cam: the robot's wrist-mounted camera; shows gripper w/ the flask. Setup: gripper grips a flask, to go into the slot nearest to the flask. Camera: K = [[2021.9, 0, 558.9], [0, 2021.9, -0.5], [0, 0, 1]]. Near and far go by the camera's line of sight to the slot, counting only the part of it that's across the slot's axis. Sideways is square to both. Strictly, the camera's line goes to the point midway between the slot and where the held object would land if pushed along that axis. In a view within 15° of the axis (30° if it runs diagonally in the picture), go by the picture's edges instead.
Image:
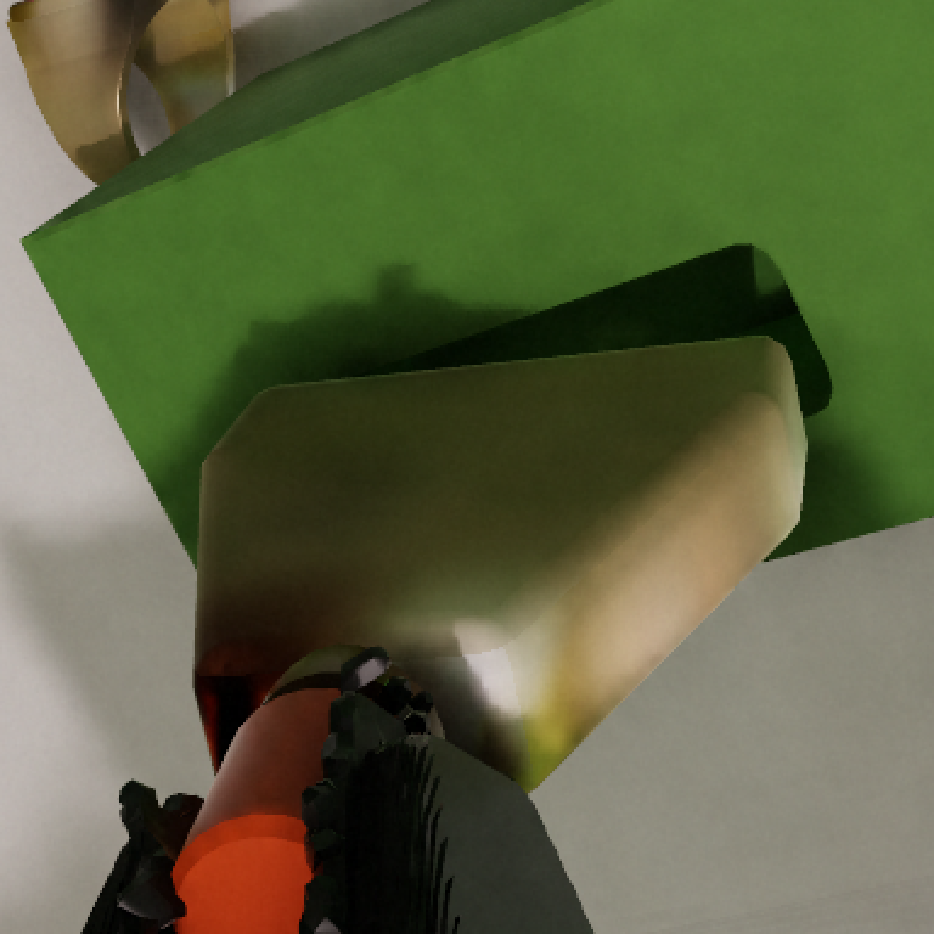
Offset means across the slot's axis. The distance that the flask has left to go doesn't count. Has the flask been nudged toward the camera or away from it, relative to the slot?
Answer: Toward it
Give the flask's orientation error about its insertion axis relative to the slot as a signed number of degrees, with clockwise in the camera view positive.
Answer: 15°
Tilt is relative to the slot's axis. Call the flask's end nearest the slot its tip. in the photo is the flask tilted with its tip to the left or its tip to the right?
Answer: left
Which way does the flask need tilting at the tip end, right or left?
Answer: Right
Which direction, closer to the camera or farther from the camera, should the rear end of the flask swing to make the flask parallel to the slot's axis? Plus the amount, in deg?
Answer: Farther, 8 deg
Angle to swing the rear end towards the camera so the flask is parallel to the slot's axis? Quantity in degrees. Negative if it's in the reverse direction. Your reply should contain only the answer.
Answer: -8
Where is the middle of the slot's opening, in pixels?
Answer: x=537, y=407
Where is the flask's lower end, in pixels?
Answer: x=526, y=418
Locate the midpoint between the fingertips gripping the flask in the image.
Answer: x=329, y=781
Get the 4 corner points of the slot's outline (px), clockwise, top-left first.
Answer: x=261, y=407, x=762, y=234, x=846, y=407, x=340, y=558
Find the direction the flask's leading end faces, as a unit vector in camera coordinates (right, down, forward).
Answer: [0.22, -0.22, 0.95]
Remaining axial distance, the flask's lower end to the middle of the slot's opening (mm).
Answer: 2.9 mm
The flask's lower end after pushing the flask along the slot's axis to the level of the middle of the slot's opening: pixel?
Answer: x=539, y=400
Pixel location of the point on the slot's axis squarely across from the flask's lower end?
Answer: x=524, y=425
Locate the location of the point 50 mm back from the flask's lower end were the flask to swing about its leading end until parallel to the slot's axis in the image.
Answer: x=207, y=854
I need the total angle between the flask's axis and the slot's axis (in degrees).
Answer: 8 deg
